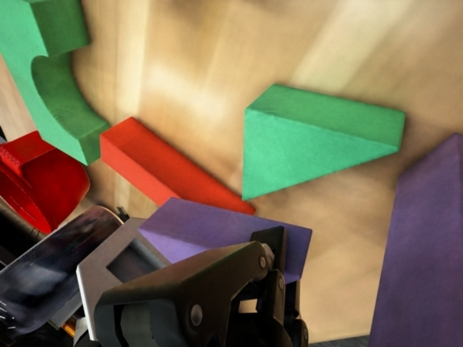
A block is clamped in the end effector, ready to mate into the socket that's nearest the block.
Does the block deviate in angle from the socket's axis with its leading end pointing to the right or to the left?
Left
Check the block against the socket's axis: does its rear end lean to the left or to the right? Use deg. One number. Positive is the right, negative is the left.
9
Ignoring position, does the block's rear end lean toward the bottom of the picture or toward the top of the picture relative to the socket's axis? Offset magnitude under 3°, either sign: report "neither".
Up
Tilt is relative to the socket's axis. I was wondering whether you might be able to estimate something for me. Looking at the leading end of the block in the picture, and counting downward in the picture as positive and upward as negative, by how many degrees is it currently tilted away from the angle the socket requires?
+7°
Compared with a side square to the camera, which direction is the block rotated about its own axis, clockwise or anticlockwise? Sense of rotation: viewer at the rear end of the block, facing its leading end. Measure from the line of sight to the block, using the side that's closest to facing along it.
Anticlockwise
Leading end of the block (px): [191, 249]
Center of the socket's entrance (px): [148, 277]
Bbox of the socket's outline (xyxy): [104, 237, 187, 320]
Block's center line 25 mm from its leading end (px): [211, 236]
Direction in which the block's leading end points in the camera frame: [-0.61, 0.51, 0.61]
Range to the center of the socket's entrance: 30.0 cm
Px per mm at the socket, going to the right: 1.0
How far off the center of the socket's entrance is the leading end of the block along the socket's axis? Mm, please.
Hard to tell at this size: roughly 96 to 127 mm. A closer look would settle it.
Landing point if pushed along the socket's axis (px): [152, 274]
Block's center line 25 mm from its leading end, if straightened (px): [206, 240]
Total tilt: 12°
